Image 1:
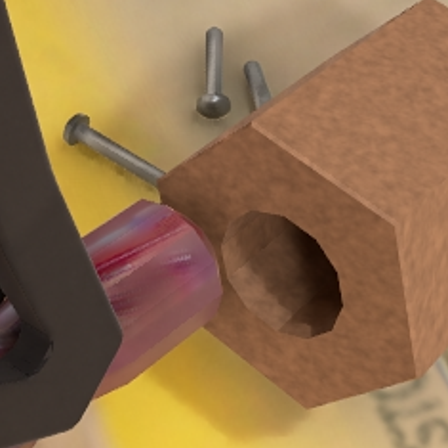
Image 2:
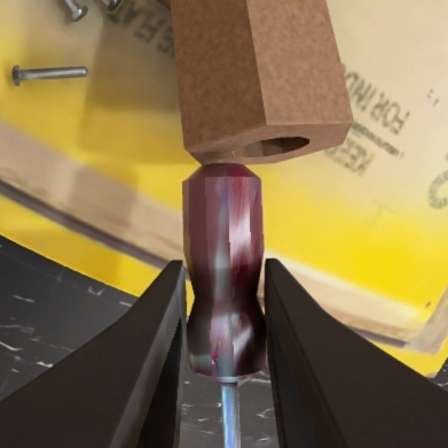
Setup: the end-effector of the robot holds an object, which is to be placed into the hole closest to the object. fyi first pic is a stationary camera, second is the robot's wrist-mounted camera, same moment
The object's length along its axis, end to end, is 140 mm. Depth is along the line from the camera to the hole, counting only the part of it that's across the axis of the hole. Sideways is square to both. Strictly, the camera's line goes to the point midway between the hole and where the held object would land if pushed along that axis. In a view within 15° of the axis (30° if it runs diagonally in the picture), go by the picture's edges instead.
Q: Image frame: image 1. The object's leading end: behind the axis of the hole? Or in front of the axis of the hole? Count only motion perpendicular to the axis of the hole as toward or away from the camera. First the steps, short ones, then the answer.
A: Image 1: leading end at (188, 248), hole at (280, 275)
Image 2: leading end at (222, 166), hole at (271, 147)
Let g be the gap along the axis, d the offset away from image 1's camera, and s the offset downward in image 1
s ≈ -11.8 mm
In image 1 it looks 7.6 mm out along the axis: 0.76 g + 0.65 d + 0.03 s = 7.6
In image 2 it looks -13.5 mm across the axis (right is positive): -0.77 d + 0.64 s = -13.5
Solving: g = 3.9 mm, d = 7.7 mm
Answer: behind
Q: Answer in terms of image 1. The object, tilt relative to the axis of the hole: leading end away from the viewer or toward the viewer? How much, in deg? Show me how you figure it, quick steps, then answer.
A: If it were straight, the object would be seen about 52° from end-on
It's seen about 58° from end-on
Its back end leans 58 - 52 = 6° away from the viewer, so its leading end points toward the viewer
Answer: toward, 6°
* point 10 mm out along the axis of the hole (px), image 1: (239, 311)
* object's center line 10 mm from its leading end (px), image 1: (141, 281)
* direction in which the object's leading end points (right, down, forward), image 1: [0.69, -0.45, 0.56]
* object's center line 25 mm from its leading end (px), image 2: (224, 261)
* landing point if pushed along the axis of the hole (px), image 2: (220, 152)
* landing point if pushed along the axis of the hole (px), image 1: (203, 236)
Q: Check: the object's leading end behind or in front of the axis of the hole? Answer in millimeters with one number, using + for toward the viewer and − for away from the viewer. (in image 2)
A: 3.3
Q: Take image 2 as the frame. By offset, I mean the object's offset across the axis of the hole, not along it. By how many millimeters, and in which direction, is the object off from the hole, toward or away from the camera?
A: 3.3 mm toward the camera
